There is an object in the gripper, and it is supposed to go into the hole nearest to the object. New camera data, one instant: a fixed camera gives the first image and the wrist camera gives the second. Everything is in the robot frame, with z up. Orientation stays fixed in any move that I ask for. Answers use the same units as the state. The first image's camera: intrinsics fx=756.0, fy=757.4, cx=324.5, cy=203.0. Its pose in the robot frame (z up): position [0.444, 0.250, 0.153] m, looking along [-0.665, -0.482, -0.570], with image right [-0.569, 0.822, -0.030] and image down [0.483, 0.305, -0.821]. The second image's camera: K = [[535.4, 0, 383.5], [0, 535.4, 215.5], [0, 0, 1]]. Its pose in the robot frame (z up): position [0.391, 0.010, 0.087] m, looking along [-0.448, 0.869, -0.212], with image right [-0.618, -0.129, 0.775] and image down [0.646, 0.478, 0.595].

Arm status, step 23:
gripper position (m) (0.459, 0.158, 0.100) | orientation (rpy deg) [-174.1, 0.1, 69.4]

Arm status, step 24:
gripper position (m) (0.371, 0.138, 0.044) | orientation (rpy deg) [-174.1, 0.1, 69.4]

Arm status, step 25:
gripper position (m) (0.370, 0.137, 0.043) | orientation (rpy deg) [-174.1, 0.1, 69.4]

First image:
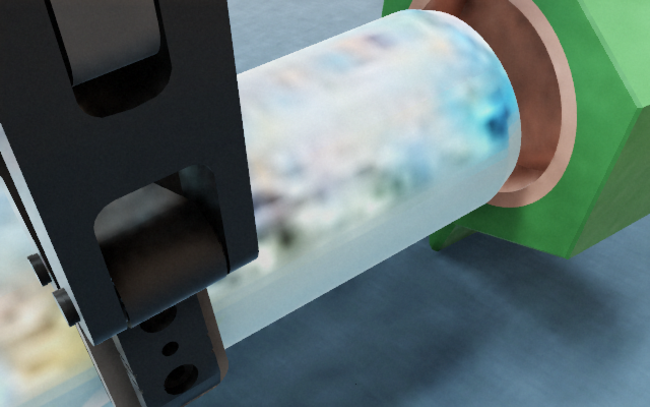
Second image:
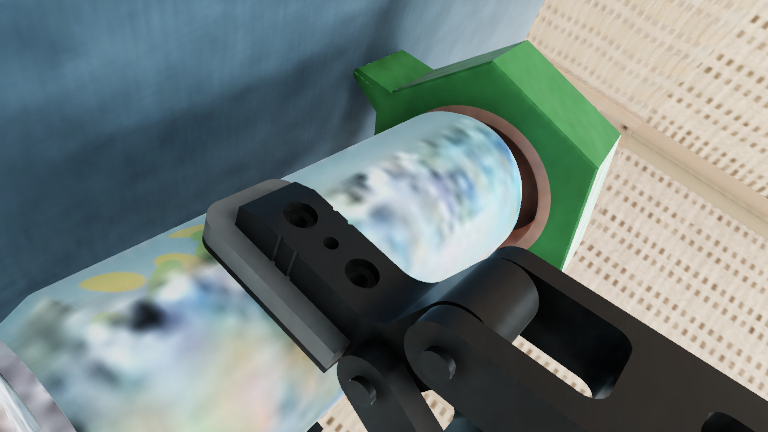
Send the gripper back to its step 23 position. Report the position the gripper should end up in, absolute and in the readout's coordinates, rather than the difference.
(0.459, 0.158, 0.100)

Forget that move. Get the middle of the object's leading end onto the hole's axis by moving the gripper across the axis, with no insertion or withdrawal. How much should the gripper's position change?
(0.001, 0.004, 0.003)

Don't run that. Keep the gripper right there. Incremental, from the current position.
(0.000, 0.000, 0.000)
